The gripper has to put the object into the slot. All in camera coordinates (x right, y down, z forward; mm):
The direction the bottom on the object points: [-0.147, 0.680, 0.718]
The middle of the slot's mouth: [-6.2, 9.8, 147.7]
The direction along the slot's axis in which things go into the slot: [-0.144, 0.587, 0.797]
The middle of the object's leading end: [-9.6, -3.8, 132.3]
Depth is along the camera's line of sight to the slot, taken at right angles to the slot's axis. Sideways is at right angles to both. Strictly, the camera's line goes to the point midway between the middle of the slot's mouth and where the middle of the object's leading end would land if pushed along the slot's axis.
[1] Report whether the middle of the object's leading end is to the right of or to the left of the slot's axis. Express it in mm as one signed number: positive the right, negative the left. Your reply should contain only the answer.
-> -6
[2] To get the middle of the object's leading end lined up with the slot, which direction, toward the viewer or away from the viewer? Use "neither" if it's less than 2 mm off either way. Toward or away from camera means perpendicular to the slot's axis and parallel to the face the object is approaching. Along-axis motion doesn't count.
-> neither
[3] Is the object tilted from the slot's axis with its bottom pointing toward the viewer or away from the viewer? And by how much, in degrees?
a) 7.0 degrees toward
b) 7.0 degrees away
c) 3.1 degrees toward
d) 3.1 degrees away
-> a
